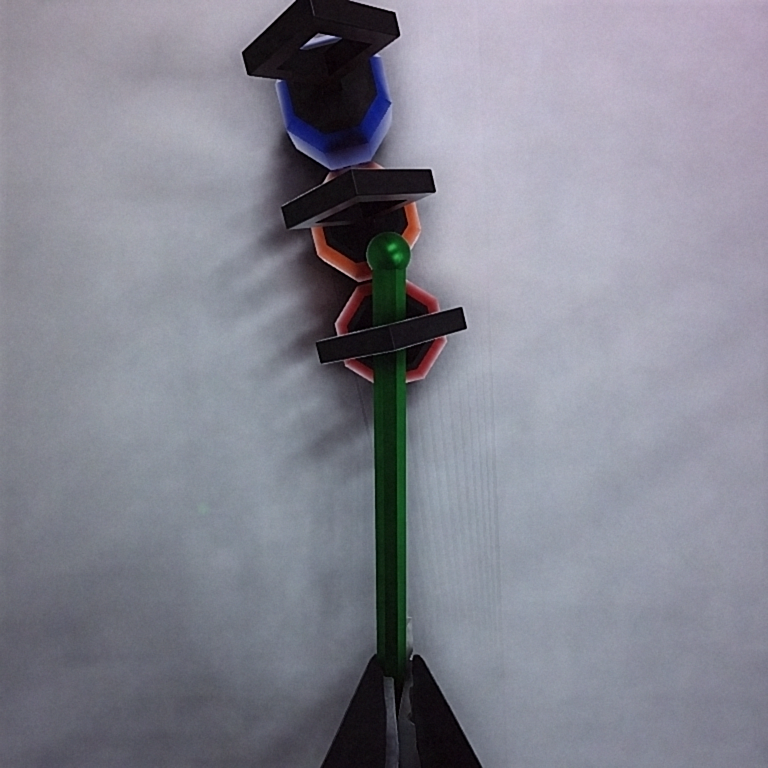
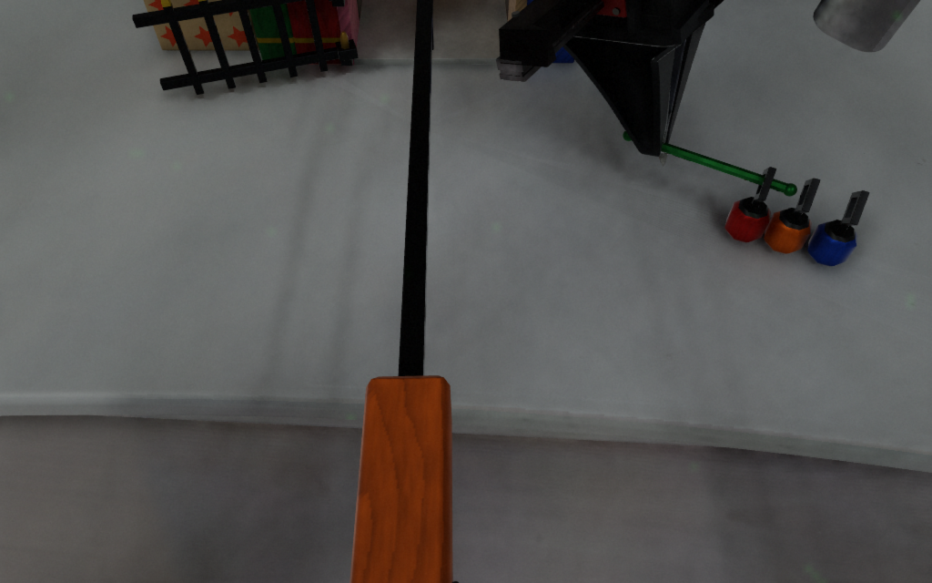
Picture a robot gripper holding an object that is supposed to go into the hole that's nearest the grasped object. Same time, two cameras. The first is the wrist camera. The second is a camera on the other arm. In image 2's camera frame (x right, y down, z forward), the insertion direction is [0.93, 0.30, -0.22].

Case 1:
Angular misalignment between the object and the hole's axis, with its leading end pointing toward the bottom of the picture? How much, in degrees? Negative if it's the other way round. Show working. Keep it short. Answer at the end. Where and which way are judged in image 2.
Leading end at (796, 192)
50 mm back along its center line: (681, 153)
If it were straight, that would be at (675, 160)
The difference has a component of 8.8 px toward the top of the picture
At about 2.4 px/mm, that's 8.8 / 2.4 = 3.7 mm
Its back end leans asin(3.7 / 50) = 4° that way, so its leading end points toward the bottom of the picture
=> 4

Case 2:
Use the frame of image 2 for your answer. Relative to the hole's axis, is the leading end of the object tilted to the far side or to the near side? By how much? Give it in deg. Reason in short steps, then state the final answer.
If it were straight, the object would be seen about 80° from end-on
It's seen about 94° from end-on
Its back end leans 94 - 80 = 14° to the far side, so its leading end points to the near side
=> 14° to the near side

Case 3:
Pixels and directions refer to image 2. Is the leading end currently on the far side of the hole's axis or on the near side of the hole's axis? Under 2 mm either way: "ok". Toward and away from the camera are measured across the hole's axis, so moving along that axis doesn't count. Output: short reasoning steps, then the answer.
Image 2: leading end at (796, 192), hole at (803, 195)
Image 1: leading end at (388, 231), hole at (361, 210)
Let g be the gap along the axis, d the offset away from image 2's camera, and s the offset downward in image 2
s ≈ -0.5 mm
In image 2 it looks 2.9 mm out along the axis: 0.98 g + 0.18 d = 2.9
In image 1 it looks 2.6 mm across the axis (right is positive): -0.78 d + 0.63 s = 2.6
Solving: g = 3.6 mm, d = -3.7 mm
=> near side

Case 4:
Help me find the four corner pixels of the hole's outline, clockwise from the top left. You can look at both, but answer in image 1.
(314, 222), (358, 201), (408, 199), (363, 218)

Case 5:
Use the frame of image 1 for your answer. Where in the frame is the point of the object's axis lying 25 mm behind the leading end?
(390, 433)

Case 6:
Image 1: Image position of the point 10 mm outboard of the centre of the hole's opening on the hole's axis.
(380, 290)

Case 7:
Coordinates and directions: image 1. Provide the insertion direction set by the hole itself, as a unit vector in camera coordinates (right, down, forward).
[-0.24, -0.97, -0.10]

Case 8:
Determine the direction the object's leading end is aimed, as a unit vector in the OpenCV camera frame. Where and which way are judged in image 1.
[-0.01, -0.98, -0.19]

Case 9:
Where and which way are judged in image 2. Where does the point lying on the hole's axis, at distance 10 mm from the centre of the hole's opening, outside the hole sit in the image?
(778, 188)

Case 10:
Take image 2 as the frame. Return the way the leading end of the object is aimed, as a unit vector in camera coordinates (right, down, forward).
[0.82, 0.40, -0.41]

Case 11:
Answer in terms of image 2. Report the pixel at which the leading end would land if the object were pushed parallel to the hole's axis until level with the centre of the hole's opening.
(805, 194)

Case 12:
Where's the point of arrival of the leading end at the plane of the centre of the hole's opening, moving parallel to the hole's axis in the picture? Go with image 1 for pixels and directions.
(381, 201)

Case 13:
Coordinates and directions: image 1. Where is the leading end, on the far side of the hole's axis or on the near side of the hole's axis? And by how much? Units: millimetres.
2.7 mm to the near side
